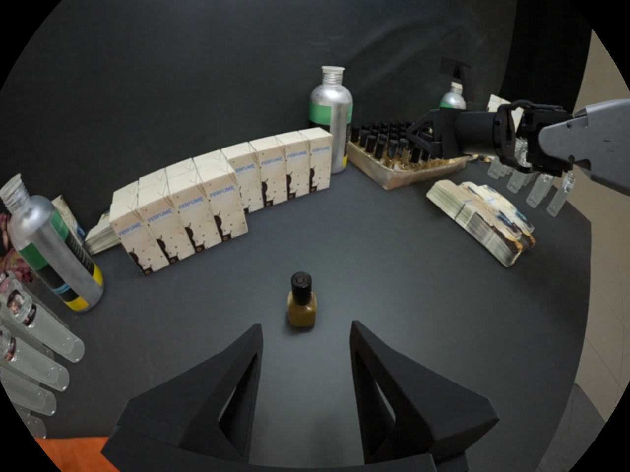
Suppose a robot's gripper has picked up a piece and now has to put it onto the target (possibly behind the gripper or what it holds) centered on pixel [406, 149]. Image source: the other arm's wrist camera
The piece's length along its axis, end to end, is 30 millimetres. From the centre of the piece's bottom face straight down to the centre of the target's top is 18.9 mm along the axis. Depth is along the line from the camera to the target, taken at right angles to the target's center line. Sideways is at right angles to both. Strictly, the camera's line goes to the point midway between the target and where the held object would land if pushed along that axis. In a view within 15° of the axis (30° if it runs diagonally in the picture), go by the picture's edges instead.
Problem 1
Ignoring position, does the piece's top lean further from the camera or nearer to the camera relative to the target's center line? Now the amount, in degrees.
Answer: Can't tell exactly from this view: somewhere between 17° nearer and 11° further. A closer look or another angle would help.
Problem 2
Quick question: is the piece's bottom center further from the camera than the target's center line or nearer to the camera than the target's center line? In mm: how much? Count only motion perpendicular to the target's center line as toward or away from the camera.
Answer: Unclear from this view: probably between 13.0 mm nearer and 7.0 mm further. A closer look or another angle would help.
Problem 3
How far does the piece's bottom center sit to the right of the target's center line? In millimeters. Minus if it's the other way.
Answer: +2.2
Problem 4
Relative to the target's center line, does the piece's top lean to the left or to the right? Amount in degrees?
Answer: Unclear from this view: probably between 10° left and 19° right. I'd look again from closer, or from another side.
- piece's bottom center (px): (410, 139)
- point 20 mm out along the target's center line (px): (409, 138)
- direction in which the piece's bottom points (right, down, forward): [-0.10, 0.60, 0.79]
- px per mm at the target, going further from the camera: 0.2
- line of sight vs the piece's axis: 66°
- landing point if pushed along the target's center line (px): (408, 150)
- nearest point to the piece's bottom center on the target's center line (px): (409, 139)
